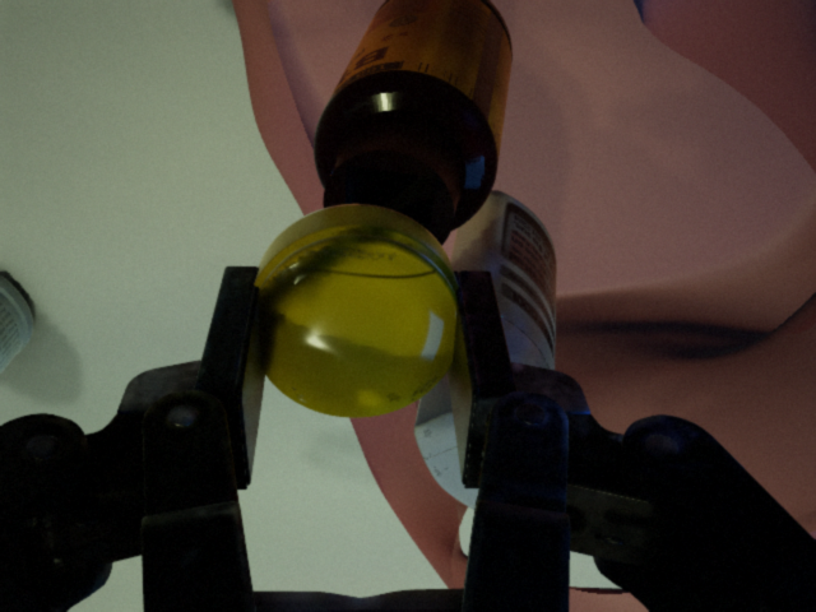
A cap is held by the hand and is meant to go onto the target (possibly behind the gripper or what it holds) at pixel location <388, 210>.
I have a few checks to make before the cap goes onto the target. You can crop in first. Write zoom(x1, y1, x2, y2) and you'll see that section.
zoom(190, 50, 570, 430)
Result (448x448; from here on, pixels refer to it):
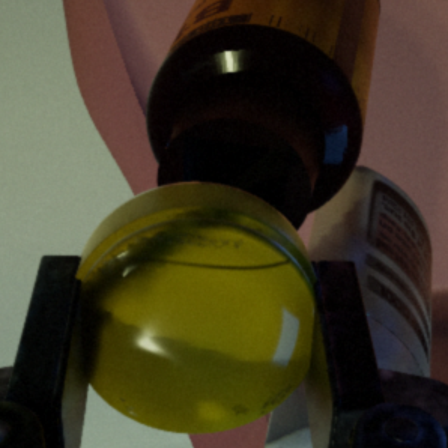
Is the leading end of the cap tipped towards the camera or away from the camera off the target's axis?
away
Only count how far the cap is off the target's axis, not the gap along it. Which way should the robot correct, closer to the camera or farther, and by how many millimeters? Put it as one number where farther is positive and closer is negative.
+3.8 mm
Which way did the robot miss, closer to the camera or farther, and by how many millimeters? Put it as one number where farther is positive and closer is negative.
-3.8 mm
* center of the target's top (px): [233, 189]
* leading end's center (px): [195, 291]
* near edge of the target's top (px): [255, 122]
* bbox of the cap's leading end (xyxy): [75, 181, 313, 388]
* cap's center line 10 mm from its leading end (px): [196, 322]
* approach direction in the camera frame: [0.15, -0.60, 0.79]
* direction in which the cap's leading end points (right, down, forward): [-0.07, -0.51, 0.86]
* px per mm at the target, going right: 4.9
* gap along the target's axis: 0.0399 m
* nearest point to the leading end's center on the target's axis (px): [194, 309]
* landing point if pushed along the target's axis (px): [234, 173]
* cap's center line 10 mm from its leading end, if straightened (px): [183, 328]
